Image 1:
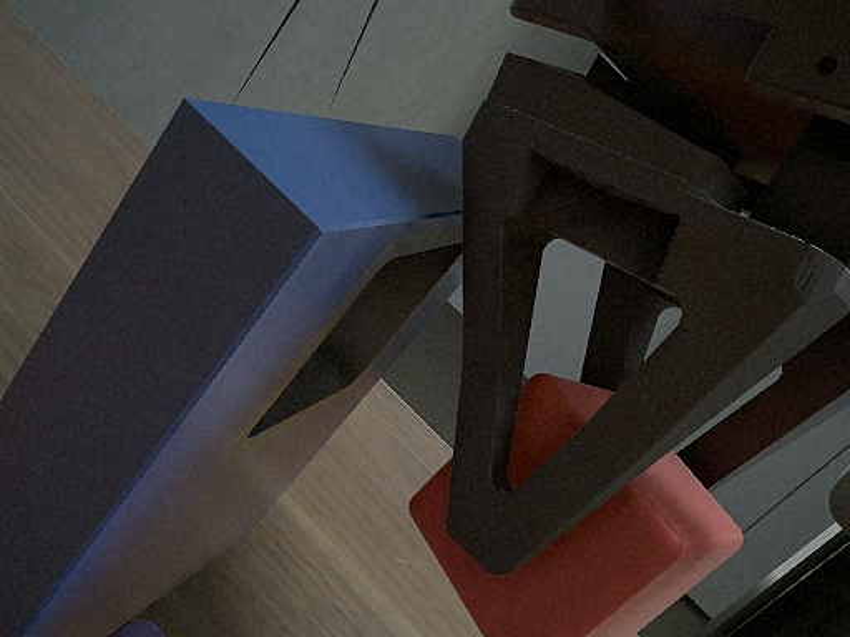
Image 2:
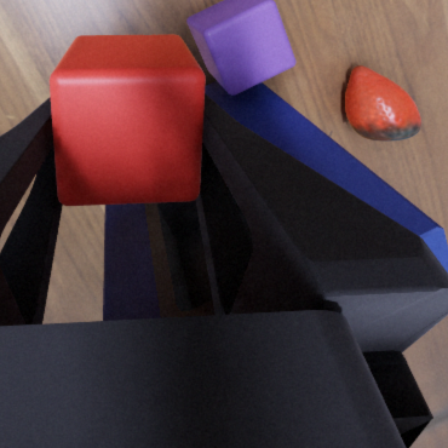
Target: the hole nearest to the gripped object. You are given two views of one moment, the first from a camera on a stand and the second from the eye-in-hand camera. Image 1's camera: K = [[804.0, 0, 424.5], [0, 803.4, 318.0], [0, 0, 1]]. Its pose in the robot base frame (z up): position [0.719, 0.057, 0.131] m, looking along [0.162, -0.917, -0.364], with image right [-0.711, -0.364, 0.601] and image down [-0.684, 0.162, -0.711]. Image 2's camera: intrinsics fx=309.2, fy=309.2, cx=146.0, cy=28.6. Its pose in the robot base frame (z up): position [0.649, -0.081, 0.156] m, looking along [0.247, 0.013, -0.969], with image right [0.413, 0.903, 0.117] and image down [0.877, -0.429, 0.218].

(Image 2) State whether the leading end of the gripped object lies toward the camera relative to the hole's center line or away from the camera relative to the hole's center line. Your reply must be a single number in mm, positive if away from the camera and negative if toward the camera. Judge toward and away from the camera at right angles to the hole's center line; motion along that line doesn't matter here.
6.1
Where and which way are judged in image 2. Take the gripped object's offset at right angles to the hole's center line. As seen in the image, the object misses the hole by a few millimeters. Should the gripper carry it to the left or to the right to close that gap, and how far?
To the right, 19.3 mm
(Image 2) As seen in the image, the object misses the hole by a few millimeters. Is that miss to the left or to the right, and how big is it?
To the left, 19.3 mm
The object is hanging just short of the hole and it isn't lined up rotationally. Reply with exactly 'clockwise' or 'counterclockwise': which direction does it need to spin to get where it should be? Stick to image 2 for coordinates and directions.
counterclockwise
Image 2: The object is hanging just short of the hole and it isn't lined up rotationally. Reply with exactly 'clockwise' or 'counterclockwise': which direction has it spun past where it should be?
clockwise
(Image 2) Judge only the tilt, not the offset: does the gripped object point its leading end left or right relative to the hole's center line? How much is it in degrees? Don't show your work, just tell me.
left, 24°
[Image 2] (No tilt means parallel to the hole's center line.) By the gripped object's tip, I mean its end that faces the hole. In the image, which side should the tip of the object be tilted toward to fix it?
Right
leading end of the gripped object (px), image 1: x=516, y=443
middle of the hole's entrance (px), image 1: x=366, y=333
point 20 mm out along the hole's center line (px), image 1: x=438, y=403
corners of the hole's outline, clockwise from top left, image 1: x=387, y=259, x=473, y=239, x=352, y=384, x=241, y=442
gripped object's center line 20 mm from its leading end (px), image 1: x=571, y=518
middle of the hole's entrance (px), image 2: x=220, y=220
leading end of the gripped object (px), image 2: x=129, y=162
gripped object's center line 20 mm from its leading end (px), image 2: x=129, y=110
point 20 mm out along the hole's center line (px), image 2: x=200, y=179
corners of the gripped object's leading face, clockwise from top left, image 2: x=80, y=132, x=177, y=129, x=199, y=204, x=58, y=210
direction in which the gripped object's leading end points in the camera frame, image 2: [0.00, 0.97, 0.23]
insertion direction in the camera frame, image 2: [0.41, 0.88, 0.25]
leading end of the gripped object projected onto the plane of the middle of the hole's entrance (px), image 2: x=170, y=236
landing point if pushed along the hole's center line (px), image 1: x=396, y=327
